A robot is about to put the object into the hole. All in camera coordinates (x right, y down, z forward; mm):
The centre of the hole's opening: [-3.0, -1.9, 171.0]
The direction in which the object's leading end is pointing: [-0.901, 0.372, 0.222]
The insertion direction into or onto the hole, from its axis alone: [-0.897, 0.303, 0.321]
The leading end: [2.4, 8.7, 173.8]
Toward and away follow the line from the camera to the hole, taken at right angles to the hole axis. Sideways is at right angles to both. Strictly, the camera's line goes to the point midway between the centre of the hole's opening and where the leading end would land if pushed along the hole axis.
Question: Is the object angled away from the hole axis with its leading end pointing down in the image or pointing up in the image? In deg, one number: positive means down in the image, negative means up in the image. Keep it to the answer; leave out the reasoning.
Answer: 4

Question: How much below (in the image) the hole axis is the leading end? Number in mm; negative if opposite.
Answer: 11.7

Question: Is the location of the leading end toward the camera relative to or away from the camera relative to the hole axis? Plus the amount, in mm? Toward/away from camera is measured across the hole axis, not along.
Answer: Away, 3.4 mm

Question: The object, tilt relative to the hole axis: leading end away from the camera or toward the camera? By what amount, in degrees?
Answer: Toward, 6°
